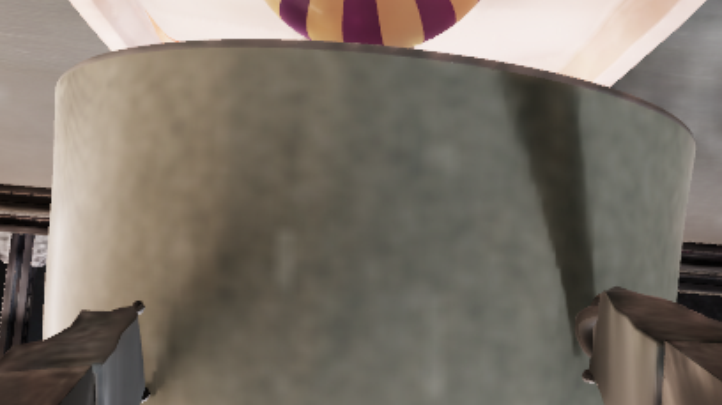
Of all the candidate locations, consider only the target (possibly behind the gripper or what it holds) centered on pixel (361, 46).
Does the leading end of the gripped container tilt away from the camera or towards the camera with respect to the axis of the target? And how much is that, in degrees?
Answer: 1° towards

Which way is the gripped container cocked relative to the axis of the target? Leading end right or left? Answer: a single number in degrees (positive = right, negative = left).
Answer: 0

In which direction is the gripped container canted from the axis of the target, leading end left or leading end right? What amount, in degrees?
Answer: 0°

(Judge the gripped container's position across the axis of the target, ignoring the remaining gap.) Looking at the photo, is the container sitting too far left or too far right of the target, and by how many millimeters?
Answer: Too far right, 3.5 mm

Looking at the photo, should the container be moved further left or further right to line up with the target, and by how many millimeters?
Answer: Further left, 3.5 mm

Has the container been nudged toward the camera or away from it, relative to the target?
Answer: Toward it
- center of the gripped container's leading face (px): (371, 127)
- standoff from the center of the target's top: 17.8 mm
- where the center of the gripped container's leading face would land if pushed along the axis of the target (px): (378, 42)
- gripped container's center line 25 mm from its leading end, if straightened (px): (361, 250)
